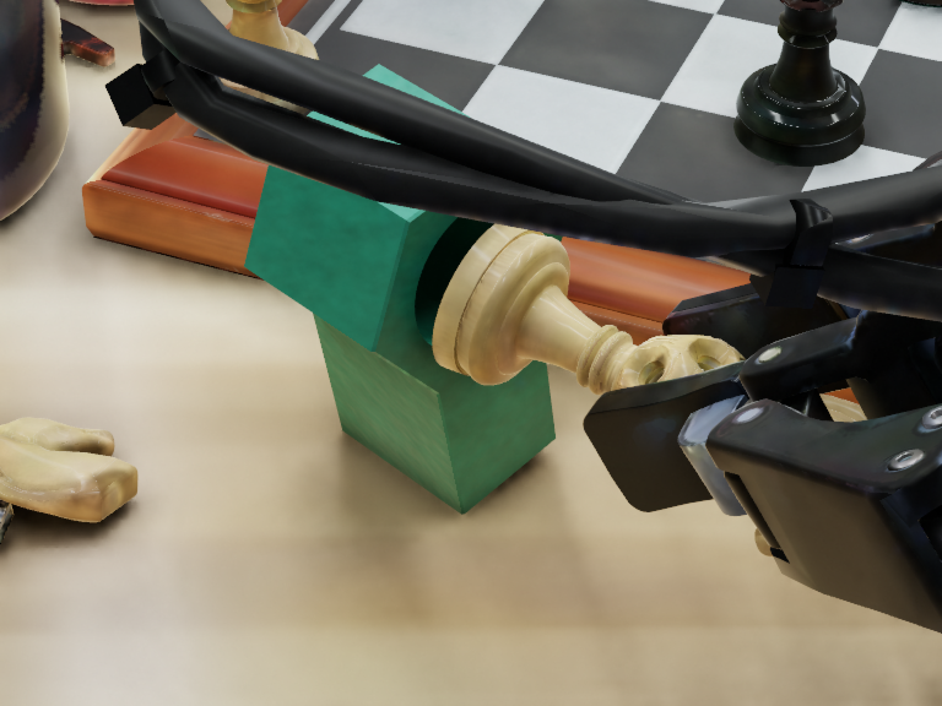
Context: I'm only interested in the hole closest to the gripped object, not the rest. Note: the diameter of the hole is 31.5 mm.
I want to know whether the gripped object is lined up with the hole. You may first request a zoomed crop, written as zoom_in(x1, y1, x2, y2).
zoom_in(250, 90, 680, 520)
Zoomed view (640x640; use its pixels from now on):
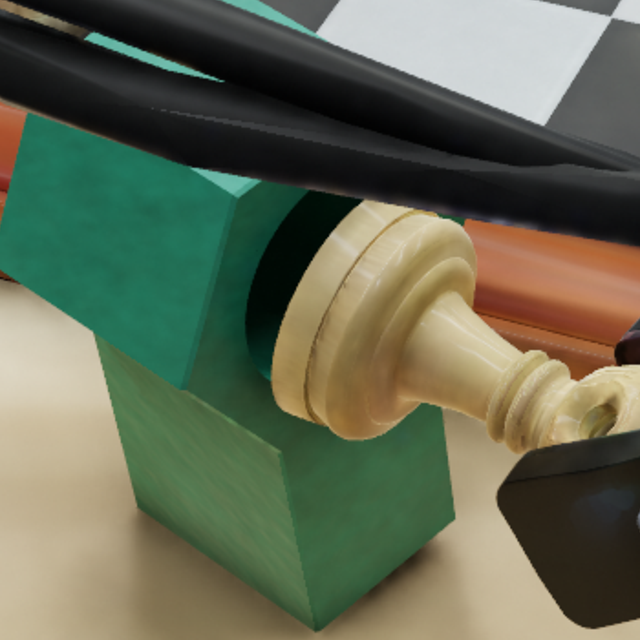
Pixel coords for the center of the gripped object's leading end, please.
[345, 301]
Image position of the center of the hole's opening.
[338, 272]
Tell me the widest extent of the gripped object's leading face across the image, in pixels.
251 px
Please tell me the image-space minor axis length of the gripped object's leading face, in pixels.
97 px
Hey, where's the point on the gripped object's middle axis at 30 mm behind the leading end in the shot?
[548, 411]
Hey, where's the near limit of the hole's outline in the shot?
[274, 232]
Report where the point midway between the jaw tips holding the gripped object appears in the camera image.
[598, 466]
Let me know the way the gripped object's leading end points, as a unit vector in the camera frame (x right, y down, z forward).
[-0.81, -0.45, 0.38]
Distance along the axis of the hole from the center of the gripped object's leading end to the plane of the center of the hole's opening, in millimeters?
3 mm
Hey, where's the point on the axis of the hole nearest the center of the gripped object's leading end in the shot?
[356, 284]
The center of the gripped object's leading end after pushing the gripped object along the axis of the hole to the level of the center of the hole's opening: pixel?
[327, 289]
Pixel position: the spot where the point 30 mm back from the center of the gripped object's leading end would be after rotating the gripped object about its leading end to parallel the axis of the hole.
[522, 412]
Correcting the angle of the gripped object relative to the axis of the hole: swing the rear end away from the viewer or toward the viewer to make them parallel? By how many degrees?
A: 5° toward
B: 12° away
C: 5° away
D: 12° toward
D
